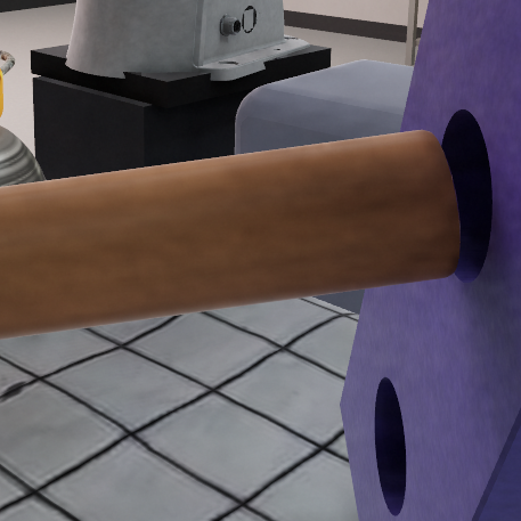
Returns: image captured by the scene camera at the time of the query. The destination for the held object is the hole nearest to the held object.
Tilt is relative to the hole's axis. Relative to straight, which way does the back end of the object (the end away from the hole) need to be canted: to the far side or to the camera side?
Camera side
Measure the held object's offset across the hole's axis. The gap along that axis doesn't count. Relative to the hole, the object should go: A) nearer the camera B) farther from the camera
B
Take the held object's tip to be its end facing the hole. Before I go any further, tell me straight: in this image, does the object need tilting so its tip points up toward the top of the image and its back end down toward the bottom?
No
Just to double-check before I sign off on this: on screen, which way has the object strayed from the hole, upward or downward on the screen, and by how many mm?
Downward, 1.1 mm
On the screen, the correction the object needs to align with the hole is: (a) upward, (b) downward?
(a) upward
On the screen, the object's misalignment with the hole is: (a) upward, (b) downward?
(b) downward
